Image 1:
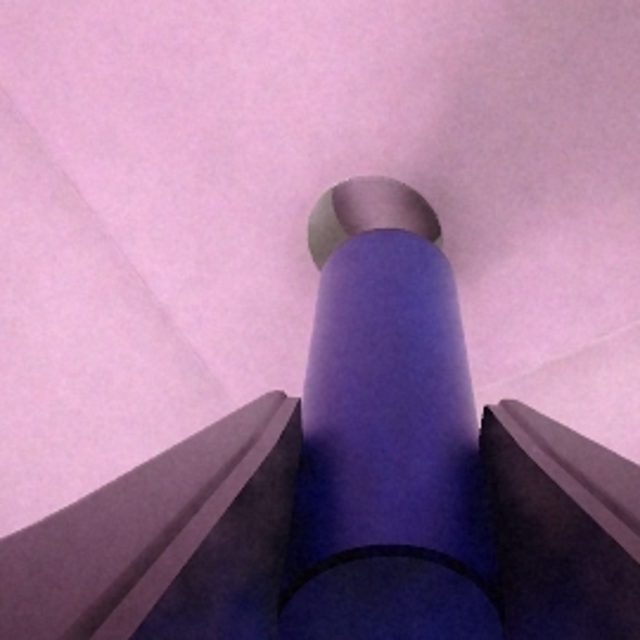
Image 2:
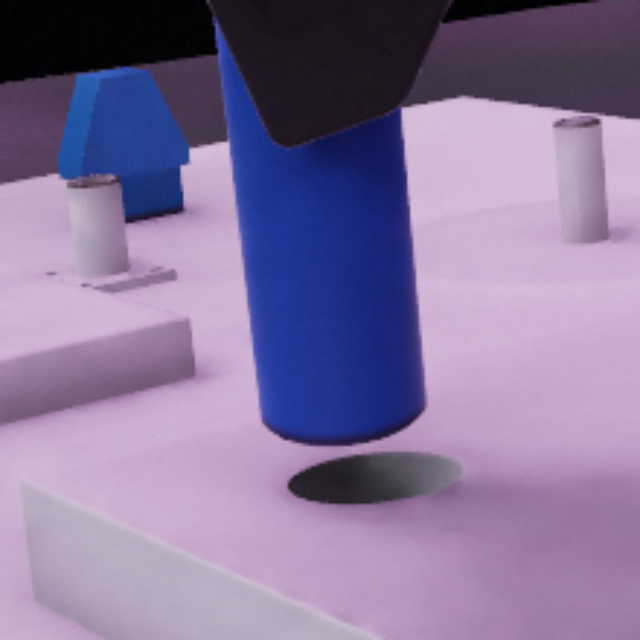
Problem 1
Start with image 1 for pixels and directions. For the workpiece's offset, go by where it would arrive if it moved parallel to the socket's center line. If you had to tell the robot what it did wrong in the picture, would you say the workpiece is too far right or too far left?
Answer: I'd say it's too far right.
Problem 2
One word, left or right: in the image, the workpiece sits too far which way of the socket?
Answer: right
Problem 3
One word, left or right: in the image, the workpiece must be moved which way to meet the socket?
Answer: left
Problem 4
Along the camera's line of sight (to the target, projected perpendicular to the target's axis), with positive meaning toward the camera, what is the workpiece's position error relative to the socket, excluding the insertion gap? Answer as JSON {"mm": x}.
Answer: {"mm": -1.3}
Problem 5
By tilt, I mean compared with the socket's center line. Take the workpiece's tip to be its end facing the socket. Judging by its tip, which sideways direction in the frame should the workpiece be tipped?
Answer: Right
